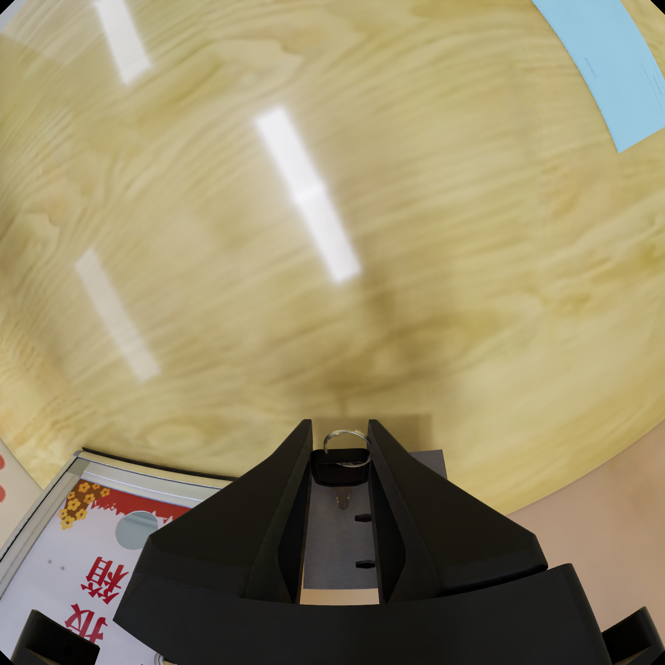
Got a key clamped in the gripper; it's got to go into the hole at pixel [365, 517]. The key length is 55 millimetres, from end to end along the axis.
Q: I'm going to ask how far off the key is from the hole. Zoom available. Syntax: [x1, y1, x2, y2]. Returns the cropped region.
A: [290, 460, 410, 580]
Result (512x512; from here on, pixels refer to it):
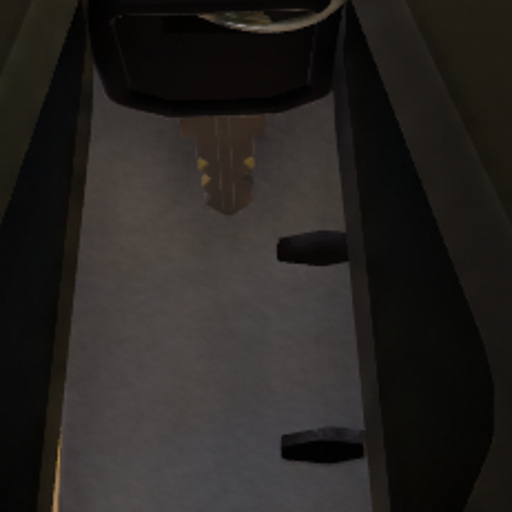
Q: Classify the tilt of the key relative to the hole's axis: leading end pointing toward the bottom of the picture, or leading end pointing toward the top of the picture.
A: down
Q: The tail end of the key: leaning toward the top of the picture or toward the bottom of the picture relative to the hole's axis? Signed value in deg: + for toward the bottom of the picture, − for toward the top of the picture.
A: -12
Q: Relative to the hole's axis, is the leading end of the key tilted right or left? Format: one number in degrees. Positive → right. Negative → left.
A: 1
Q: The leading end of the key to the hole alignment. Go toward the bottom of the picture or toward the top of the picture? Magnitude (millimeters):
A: down, 3.0 mm
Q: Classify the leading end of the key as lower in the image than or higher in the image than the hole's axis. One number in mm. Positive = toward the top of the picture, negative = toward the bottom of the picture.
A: 3.0
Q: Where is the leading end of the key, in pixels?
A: (229, 210)
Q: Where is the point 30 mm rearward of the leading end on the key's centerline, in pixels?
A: (218, 65)
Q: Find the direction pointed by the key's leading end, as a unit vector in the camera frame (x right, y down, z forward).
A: [0.06, 0.84, 0.54]
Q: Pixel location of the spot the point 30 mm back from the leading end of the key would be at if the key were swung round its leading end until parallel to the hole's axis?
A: (222, 128)
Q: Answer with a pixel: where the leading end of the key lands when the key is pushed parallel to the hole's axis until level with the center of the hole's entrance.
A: (230, 225)
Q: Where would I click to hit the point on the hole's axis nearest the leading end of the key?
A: (326, 234)
